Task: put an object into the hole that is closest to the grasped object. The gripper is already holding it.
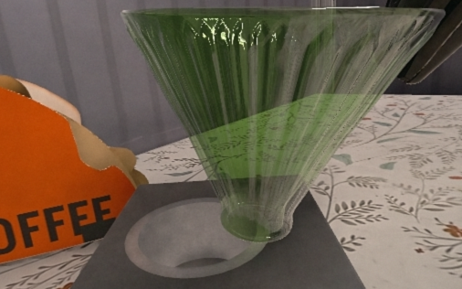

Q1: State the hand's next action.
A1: Swing the object's back end 5.6° to the left and 5.2° further from the camera, pivoting on its leading end. Move the object 25.1 mm to the left and 2.5 mm further from the camera. Then push it straight in.
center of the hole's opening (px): x=197, y=229
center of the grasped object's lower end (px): x=255, y=220
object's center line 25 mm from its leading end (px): x=259, y=167
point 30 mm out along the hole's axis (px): x=189, y=164
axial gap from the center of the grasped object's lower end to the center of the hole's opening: 3.3 mm
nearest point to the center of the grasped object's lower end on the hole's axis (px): x=196, y=222
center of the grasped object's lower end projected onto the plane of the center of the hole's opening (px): x=256, y=227
